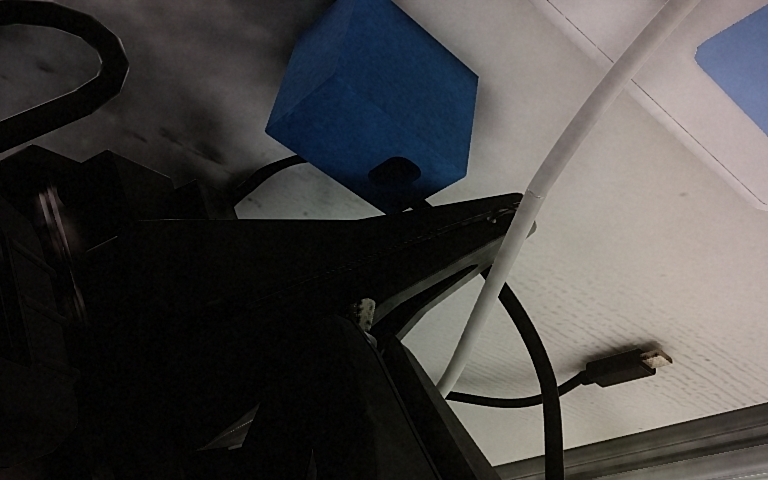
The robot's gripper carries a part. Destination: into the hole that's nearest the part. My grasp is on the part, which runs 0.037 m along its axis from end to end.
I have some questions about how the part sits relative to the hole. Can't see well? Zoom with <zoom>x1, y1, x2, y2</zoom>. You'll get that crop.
<zoom>290, 120, 540, 370</zoom>
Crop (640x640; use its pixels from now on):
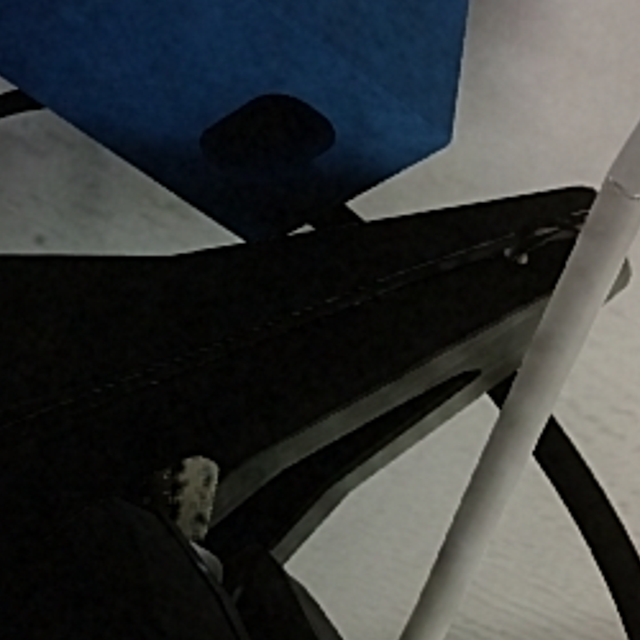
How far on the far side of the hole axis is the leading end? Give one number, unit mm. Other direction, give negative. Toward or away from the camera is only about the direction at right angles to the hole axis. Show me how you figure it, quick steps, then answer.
Leading end at [173, 477], hole at [266, 140]
Gap along the axis ≈ 32.4 mm
Pushed straight in, it lands at [248, 118]
Its miss has a component of 17.3 px to the near side
Scale that way ≈ 8.31 px/mm
Offset = 17.3 / 8.31 = 2.1 mm
So: -2.1
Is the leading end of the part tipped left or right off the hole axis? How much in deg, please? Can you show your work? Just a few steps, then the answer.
Leading end at [173, 477]
10 mm back along its center line: [144, 609]
If it were straight, that would be at [145, 610]
The difference has a component of 1.5 px left
At about 15.52 px/mm, that's 1.5 / 15.52 = 0.1 mm
Its back end leans asin(0.1 / 10) = 1° that way, so its leading end points right
So: 1 degree right
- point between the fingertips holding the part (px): [142, 610]
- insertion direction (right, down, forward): [0.16, -0.81, 0.57]
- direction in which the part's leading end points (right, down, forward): [0.17, -0.80, 0.57]
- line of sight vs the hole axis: 50 degrees
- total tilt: 1 degree
